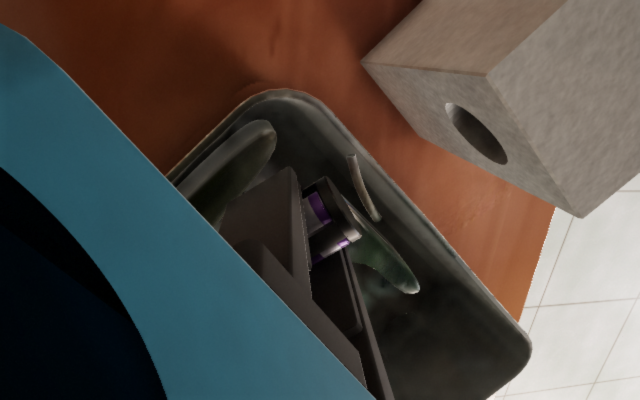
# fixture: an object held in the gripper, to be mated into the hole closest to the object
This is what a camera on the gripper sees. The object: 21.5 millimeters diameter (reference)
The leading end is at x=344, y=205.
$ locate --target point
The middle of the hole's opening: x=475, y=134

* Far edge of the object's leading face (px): x=347, y=204
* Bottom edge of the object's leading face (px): x=362, y=236
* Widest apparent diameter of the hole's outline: 85 px
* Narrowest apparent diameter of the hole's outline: 23 px
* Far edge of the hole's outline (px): x=466, y=139
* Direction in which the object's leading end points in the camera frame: [0.85, -0.51, -0.15]
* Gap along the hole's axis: 42.4 mm
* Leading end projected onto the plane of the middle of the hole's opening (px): x=452, y=107

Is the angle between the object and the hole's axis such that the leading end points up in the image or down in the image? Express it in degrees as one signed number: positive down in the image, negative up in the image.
+11

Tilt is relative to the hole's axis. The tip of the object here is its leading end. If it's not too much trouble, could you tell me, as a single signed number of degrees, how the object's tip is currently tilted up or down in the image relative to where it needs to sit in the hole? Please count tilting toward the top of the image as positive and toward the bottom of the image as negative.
-11°

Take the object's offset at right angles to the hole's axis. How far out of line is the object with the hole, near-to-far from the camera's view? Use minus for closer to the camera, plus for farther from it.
-2.8 mm

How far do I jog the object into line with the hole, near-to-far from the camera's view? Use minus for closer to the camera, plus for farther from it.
+2.8 mm
